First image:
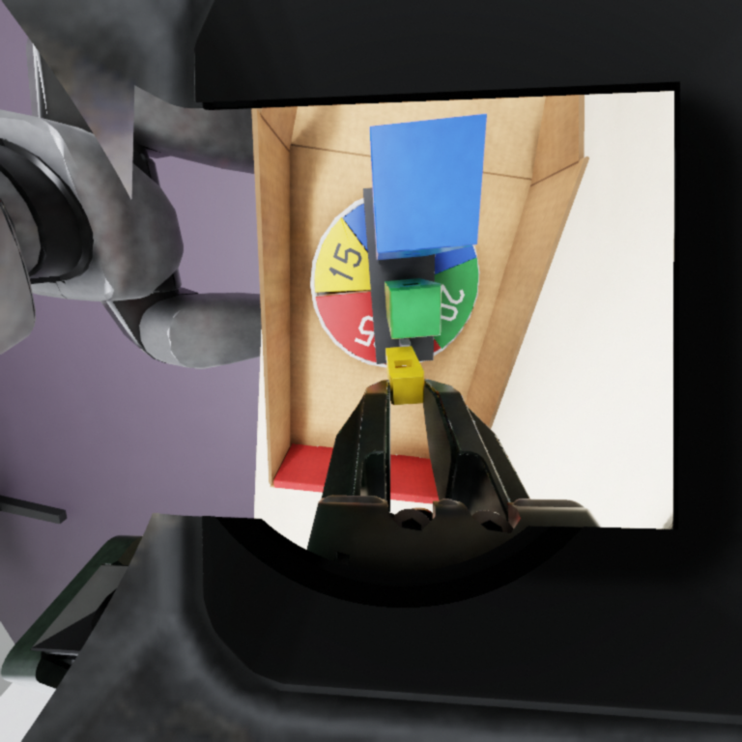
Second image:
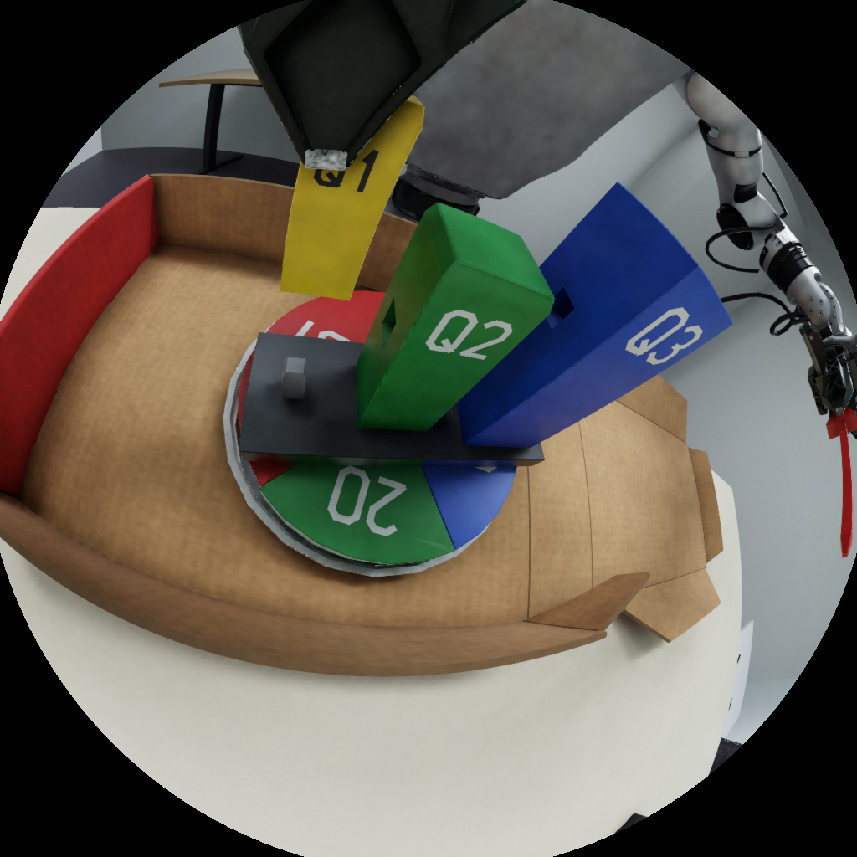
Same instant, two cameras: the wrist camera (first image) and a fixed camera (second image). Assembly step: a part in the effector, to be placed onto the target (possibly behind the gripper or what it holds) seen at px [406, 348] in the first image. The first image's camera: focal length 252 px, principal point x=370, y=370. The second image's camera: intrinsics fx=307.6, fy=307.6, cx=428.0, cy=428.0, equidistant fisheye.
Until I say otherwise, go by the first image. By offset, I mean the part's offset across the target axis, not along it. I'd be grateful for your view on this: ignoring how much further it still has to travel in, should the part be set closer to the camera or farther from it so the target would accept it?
farther
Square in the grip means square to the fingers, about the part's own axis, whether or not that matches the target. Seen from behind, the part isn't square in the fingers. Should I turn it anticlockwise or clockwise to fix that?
clockwise
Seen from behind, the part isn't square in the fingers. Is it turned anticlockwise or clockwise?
anticlockwise
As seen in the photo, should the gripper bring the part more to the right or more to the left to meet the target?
It should bring it more to the right.
